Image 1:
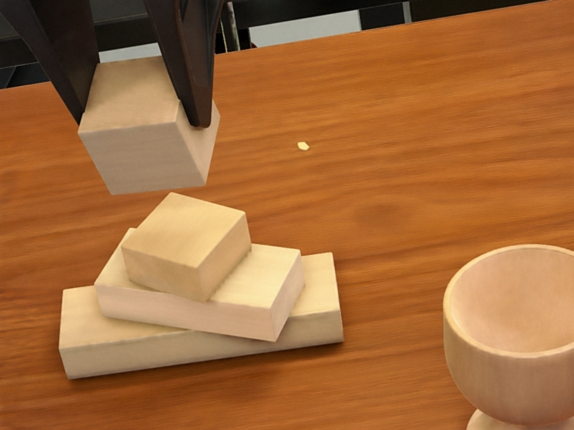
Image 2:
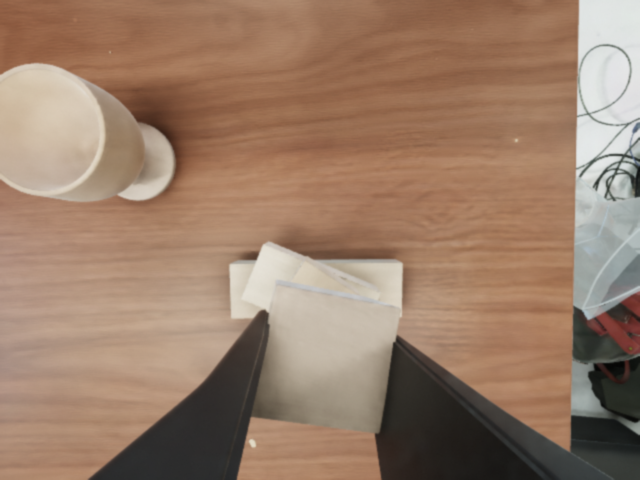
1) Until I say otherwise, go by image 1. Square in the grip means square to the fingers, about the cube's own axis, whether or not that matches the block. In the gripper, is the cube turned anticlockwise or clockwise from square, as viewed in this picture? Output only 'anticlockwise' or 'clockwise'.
clockwise
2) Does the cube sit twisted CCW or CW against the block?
It sits twisted 21° CCW.
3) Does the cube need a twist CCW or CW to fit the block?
It needs a 21° twist CW.
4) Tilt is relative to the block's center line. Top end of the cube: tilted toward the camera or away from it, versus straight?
Toward
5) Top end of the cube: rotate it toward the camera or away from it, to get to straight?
Away
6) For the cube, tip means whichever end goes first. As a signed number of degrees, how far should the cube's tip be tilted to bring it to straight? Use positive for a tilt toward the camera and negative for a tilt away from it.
+7°
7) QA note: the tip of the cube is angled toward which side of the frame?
Right
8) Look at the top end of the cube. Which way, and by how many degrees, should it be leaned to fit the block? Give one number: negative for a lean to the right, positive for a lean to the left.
-10°
